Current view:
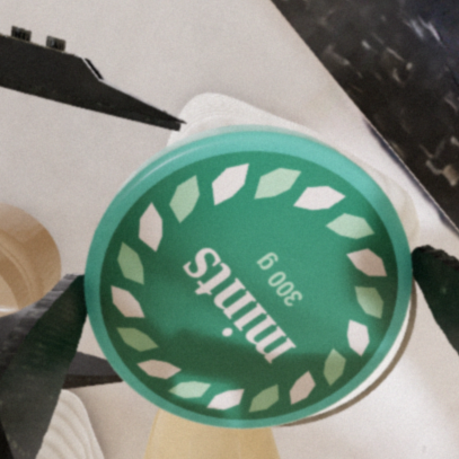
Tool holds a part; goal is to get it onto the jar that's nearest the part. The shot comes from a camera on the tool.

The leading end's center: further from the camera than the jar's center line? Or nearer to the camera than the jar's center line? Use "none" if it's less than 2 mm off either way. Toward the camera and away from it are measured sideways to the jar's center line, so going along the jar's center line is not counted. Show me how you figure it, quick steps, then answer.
Leading end at (245, 282), jar at (283, 322)
Gap along the axis ≈ 7.8 mm
Pushed straight on, it lands at (243, 271)
Its miss has a component of 59.4 px nearer to the camera
Scale that way ≈ 2.84 px/mm
Offset = 59.4 / 2.84 = 20.9 mm
Answer: nearer
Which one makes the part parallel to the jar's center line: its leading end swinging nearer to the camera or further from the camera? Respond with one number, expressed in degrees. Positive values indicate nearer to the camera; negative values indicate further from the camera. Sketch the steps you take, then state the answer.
If it were straight, the part would be seen about 25° from end-on
It's seen about 25° from end-on
Its back end leans 25 - 25 = 0°
Answer: 0
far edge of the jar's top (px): (309, 423)
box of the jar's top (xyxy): [150, 192, 417, 426]
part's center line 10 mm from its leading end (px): (247, 297)
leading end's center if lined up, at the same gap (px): (287, 335)
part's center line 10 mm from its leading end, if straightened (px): (248, 297)
